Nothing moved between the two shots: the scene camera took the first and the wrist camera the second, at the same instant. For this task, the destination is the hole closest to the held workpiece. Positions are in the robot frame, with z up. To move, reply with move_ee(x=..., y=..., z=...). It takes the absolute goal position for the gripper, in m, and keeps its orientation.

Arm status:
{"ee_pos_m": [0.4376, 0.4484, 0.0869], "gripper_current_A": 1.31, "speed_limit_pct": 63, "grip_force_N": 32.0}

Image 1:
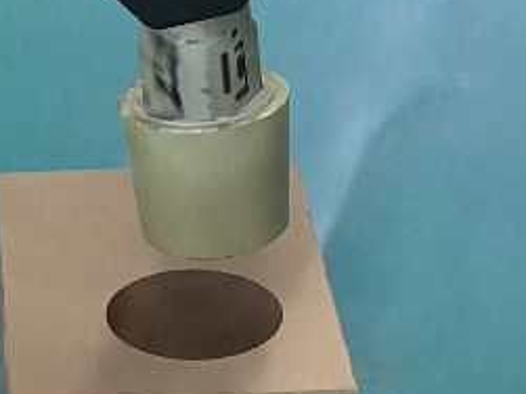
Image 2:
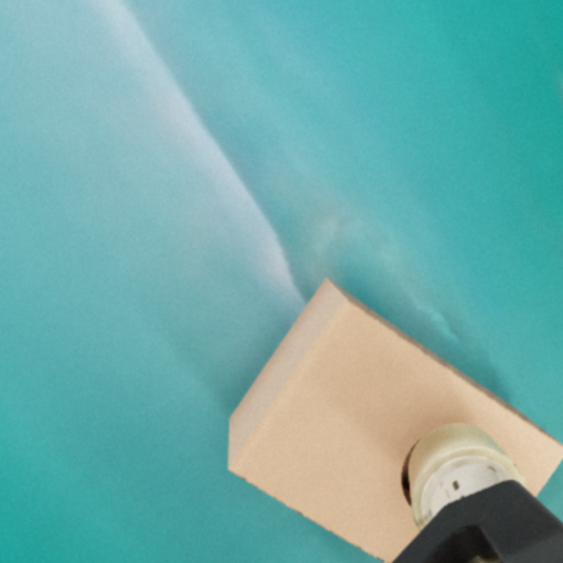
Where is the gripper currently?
[0.4376, 0.4484, 0.0869]
